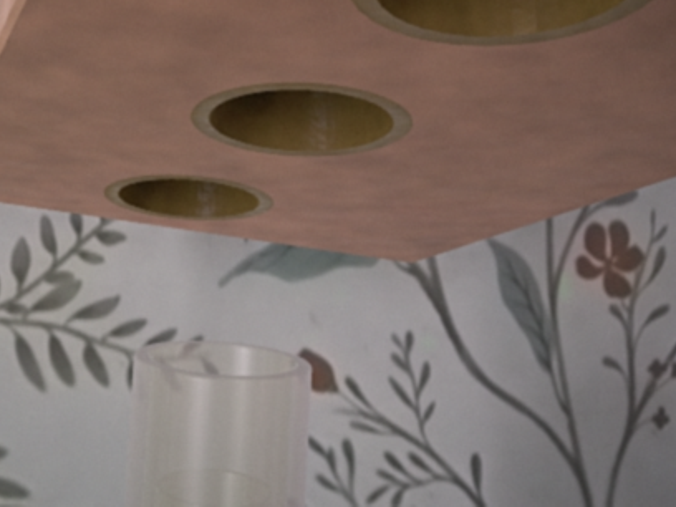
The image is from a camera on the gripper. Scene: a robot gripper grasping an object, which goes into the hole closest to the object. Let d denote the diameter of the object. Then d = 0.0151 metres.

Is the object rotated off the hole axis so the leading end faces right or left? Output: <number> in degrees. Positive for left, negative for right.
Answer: -1
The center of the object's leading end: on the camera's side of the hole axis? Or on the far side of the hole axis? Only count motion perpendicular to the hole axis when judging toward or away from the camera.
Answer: camera's side
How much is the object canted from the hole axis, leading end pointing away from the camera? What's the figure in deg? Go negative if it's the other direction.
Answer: -18
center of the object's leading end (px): (222, 358)
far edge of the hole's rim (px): (297, 151)
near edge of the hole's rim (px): (304, 89)
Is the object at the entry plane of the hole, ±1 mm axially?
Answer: no
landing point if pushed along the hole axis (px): (235, 99)
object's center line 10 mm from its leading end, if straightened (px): (216, 486)
